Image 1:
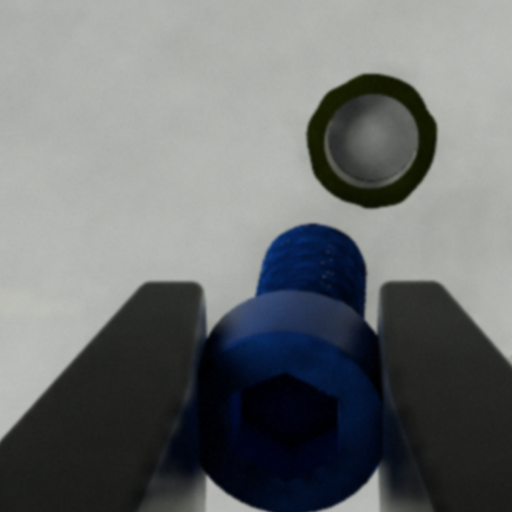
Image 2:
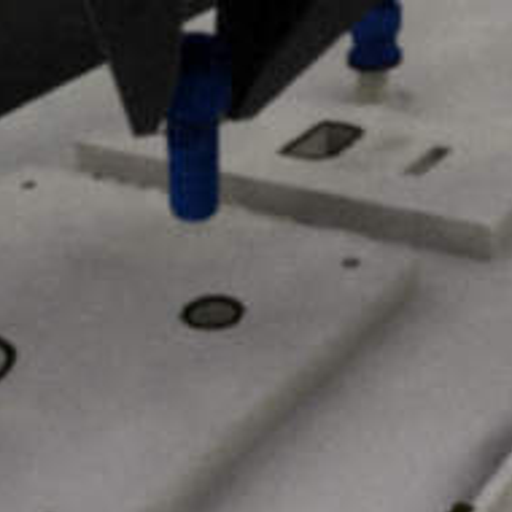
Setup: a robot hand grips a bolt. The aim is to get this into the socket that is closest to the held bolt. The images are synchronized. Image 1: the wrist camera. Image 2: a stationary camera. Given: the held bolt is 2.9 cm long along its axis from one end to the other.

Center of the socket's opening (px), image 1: [371, 141]
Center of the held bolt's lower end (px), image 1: [314, 270]
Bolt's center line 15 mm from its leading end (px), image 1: [301, 344]
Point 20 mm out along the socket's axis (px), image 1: [367, 157]
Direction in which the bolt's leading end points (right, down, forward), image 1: [0.10, -0.32, 0.94]
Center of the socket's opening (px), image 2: [212, 312]
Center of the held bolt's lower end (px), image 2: [194, 207]
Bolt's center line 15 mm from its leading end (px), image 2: [191, 131]
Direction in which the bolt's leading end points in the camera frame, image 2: [0.08, 0.65, 0.75]
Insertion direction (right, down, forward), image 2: [0.12, 0.79, 0.60]
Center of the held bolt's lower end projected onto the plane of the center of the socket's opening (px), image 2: [205, 338]
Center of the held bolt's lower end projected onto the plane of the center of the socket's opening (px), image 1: [328, 230]

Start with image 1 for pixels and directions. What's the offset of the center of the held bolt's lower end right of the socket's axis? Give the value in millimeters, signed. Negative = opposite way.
-4

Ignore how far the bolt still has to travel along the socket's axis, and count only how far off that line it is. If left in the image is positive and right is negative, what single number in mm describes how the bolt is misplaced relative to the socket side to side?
+4 mm

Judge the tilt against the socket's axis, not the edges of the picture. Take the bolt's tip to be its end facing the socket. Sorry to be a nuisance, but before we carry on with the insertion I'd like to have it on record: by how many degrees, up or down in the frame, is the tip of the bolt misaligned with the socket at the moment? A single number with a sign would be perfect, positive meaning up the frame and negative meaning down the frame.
+12°

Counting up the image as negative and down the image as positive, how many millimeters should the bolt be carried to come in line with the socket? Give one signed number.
-9 mm

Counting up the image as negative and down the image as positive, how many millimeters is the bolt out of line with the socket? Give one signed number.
+9 mm

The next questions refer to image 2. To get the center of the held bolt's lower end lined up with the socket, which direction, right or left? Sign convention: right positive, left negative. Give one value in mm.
2

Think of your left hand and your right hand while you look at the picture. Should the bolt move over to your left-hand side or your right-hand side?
It should move over to the right-hand side.
